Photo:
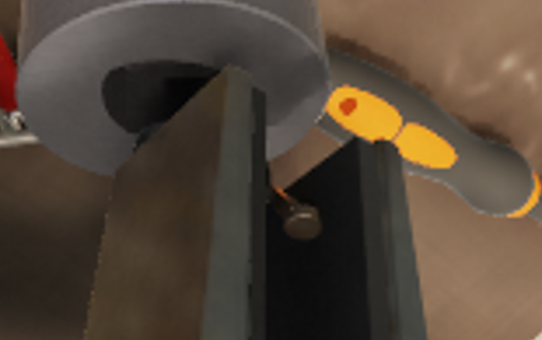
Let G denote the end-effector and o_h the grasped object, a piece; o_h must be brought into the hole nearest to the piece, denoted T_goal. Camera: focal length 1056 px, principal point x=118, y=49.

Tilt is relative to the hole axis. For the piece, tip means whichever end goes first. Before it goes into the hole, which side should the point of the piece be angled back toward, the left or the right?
It should be angled back toward the left.

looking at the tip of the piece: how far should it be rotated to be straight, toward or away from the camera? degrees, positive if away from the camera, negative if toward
-10.6°

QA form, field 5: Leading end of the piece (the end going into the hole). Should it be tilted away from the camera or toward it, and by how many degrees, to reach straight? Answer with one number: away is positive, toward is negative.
-10.6°

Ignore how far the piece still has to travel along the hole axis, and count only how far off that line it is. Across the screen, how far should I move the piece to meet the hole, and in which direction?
4 mm to the left

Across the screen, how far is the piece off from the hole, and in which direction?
4 mm to the right
